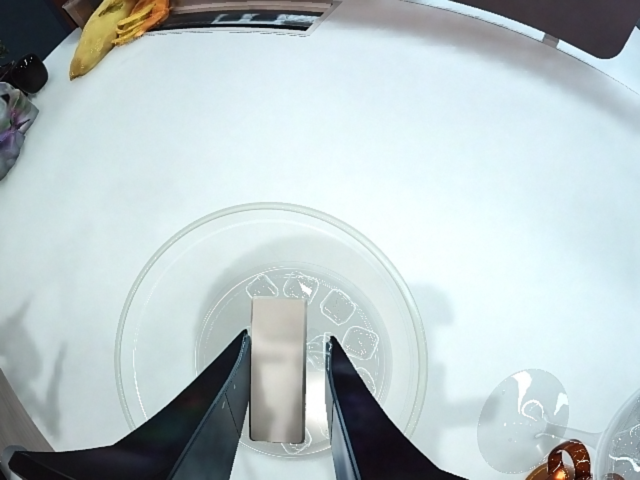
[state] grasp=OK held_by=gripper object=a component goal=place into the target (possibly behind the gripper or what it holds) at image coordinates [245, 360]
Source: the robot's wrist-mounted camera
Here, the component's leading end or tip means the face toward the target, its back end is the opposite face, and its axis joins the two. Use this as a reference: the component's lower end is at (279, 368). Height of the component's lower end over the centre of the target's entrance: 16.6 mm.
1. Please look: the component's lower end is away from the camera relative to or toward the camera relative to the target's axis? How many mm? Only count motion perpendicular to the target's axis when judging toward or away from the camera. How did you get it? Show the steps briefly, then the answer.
Leading end at (279, 368), target at (245, 360)
Gap along the axis ≈ 16.6 mm
Pushed straight in, it lands at (289, 368)
Its miss has a component of 44.4 px toward the camera
Scale that way ≈ 2.29 px/mm
Offset = 44.4 / 2.29 = 19.4 mm
Answer: toward, 19.4 mm

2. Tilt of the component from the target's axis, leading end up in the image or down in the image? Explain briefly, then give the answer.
Leading end at (279, 368)
10 mm back along its center line: (276, 372)
If it were straight, that would be at (272, 369)
The difference has a component of 3.6 px down in the image
At about 2.95 px/mm, that's 3.6 / 2.95 = 1.2 mm
Its back end leans asin(1.2 / 10) = 7° that way, so its leading end points up in the image
Answer: up

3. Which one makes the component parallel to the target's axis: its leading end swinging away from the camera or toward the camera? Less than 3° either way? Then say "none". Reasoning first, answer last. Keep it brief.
Leading end at (279, 368)
10 mm back along its center line: (276, 372)
If it were straight, that would be at (272, 369)
The difference has a component of 4.1 px toward the camera
At about 2.92 px/mm, that's 4.1 / 2.92 = 1.4 mm
Its back end leans asin(1.4 / 10) = 8° that way, so its leading end points away from the camera
Answer: toward

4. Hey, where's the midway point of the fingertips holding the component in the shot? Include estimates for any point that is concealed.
(279, 345)

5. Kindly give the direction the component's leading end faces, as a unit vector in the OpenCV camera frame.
[-0.02, 0.27, 0.96]

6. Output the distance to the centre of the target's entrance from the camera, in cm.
13.8 cm
